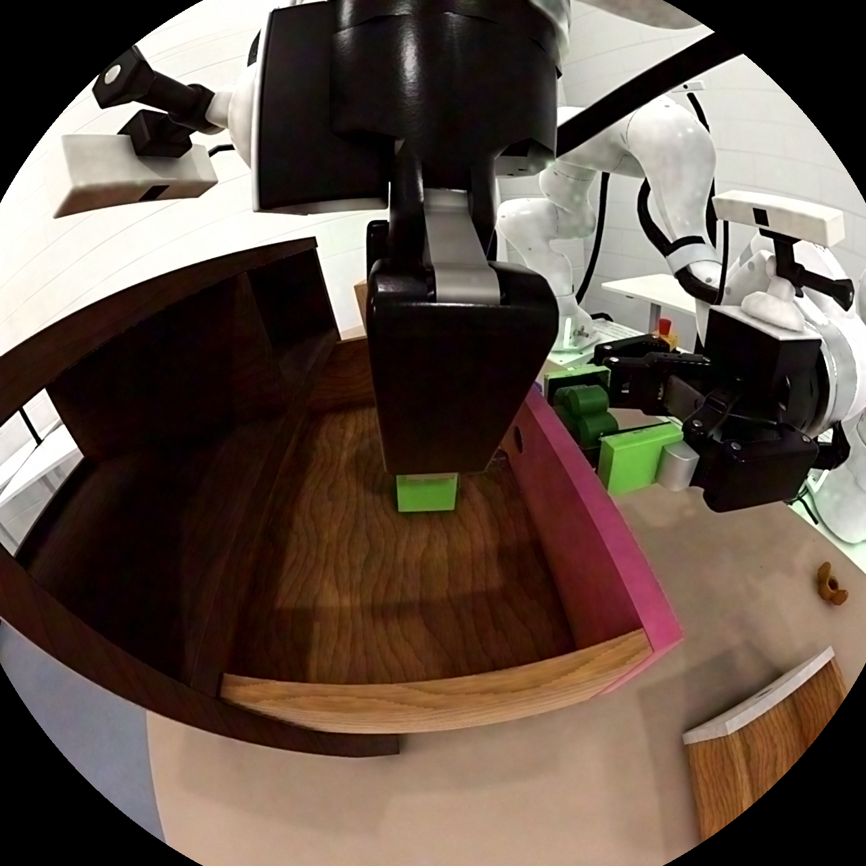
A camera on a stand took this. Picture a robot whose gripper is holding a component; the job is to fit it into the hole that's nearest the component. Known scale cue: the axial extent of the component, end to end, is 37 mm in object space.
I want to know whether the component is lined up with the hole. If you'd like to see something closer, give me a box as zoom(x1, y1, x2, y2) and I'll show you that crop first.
zoom(450, 400, 560, 510)
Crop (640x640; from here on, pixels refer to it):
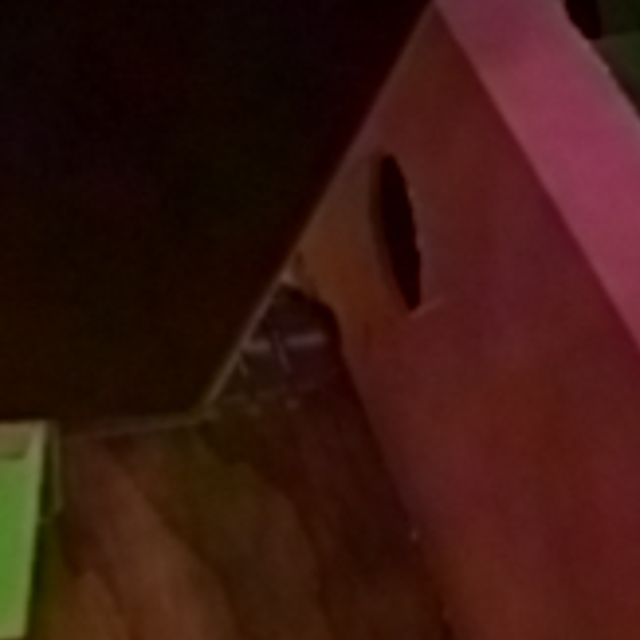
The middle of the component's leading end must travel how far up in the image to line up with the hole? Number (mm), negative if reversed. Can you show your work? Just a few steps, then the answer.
Leading end at (334, 337), hole at (393, 232)
Gap along the axis ≈ 4.3 mm
Pushed straight in, it lands at (387, 328)
Its miss has a component of 93.6 px down in the image
Scale that way ≈ 13.34 px/mm
Offset = 93.6 / 13.34 = 7.0 mm
So: 7.0
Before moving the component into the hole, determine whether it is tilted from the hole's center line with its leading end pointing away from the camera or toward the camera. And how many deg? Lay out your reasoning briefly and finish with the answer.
Leading end at (334, 337)
10 mm back along its center line: (207, 355)
If it were straight, that would be at (207, 359)
The difference has a component of 1.0 px toward the camera
At about 1.79 px/mm, that's 1.0 / 1.79 = 0.6 mm
Its back end leans asin(0.6 / 10) = 3° that way, so its leading end points away from the camera
So: away, 3°
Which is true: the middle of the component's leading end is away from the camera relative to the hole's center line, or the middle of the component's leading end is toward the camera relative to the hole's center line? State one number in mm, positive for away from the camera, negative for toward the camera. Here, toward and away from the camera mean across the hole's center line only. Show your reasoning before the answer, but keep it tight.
Leading end at (334, 337), hole at (393, 232)
Gap along the axis ≈ 4.3 mm
Pushed straight in, it lands at (387, 328)
Its miss has a component of 21.3 px away from the camera
Scale that way ≈ 3.05 px/mm
Offset = 21.3 / 3.05 = 7.0 mm
So: 7.0
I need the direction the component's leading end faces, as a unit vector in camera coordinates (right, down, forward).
[0.99, -0.12, 0.05]
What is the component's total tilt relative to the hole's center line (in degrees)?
4°
